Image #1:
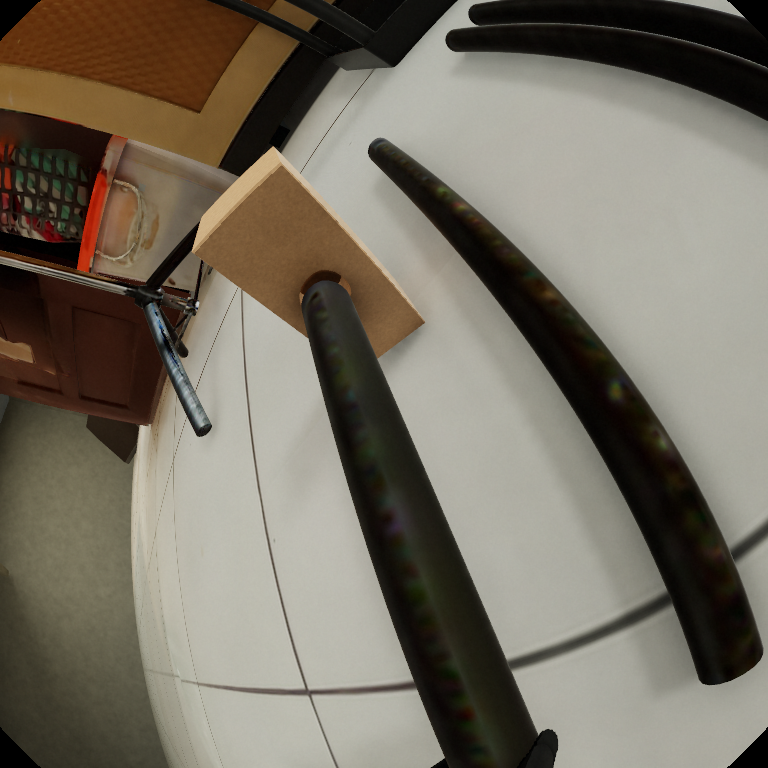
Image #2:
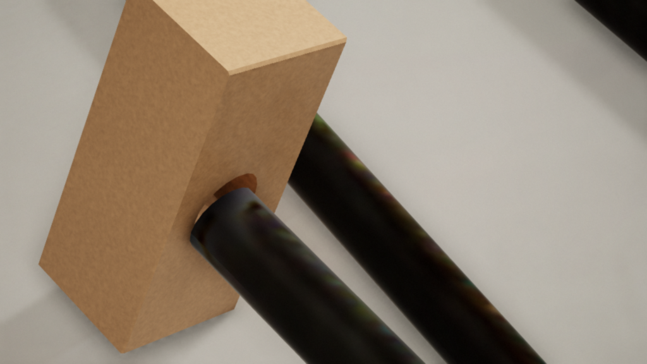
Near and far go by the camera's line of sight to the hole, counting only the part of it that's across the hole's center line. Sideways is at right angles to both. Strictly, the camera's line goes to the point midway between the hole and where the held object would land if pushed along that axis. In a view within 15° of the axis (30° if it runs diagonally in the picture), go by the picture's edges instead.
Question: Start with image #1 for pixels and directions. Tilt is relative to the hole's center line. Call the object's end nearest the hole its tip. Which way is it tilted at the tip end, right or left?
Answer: right
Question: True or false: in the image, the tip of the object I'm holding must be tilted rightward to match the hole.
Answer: False
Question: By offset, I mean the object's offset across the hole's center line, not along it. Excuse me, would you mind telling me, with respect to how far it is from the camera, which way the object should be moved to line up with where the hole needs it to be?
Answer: Nearer the camera
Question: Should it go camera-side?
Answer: Yes.
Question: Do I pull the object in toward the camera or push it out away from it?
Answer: Pull it in toward the camera, 3 mm.
